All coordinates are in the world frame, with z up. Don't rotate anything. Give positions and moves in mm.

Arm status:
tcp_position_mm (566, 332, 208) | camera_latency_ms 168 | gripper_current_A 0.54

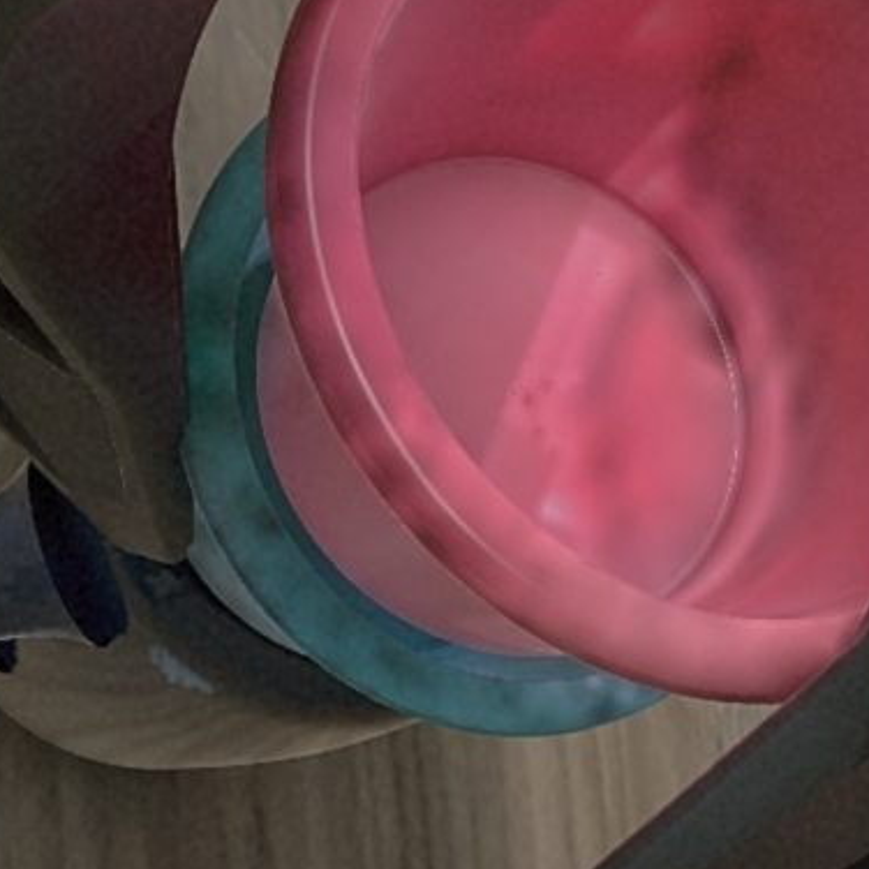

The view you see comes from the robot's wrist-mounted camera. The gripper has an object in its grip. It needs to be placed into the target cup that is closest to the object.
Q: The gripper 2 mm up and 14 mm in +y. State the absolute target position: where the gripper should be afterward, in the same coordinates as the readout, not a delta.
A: (566, 346, 210)
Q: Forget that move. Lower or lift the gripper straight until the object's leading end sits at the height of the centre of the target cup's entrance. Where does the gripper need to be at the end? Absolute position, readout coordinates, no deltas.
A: (566, 332, 201)
